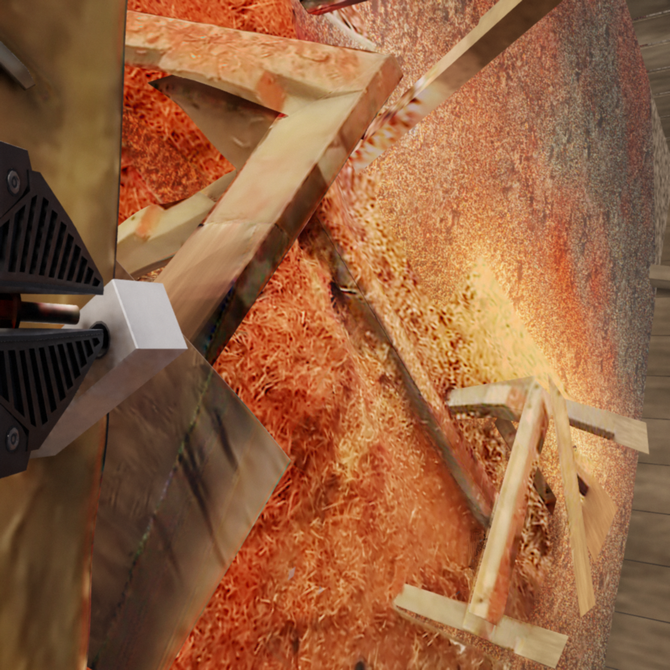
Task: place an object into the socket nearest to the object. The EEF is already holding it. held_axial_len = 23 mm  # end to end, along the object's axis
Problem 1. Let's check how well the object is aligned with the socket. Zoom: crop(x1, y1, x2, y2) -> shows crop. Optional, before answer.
crop(0, 230, 160, 390)
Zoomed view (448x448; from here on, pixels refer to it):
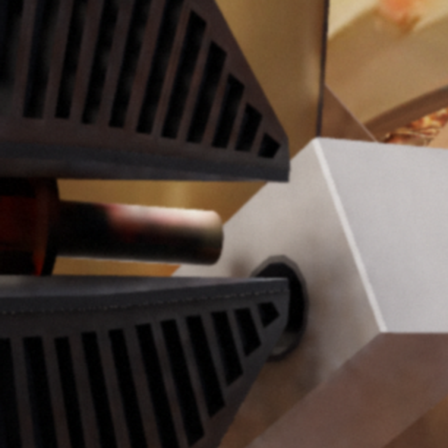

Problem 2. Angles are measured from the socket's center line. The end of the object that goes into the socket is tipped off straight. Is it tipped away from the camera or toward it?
toward

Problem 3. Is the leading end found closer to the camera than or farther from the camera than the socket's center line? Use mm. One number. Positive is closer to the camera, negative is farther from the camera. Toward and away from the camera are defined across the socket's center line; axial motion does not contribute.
-4.5
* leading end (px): (216, 239)
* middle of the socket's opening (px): (274, 308)
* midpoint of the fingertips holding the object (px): (147, 228)
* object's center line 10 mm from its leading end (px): (115, 234)
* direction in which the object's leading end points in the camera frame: [0.78, 0.03, 0.62]
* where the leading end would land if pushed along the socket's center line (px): (249, 240)
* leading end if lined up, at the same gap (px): (241, 308)
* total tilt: 15°
